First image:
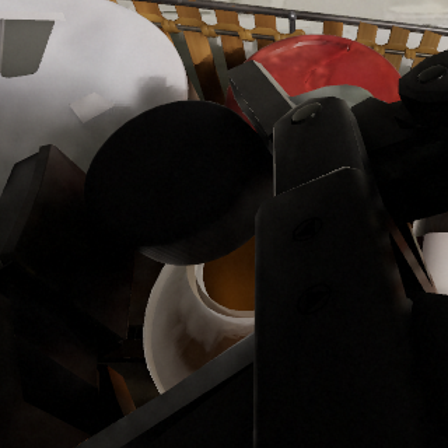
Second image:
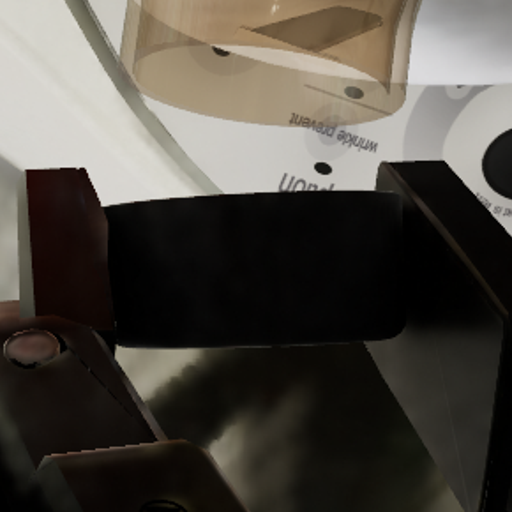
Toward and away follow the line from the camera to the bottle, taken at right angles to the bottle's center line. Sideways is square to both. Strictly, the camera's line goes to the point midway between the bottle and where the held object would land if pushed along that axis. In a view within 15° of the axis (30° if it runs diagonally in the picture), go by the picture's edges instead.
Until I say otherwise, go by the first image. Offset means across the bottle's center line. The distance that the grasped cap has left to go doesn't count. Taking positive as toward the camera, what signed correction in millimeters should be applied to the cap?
+13.7 mm
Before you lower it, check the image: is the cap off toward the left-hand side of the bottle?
Yes
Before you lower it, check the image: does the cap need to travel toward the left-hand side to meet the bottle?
No
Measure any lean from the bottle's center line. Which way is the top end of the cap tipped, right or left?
It's tipped left.
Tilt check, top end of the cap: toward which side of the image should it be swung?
Right
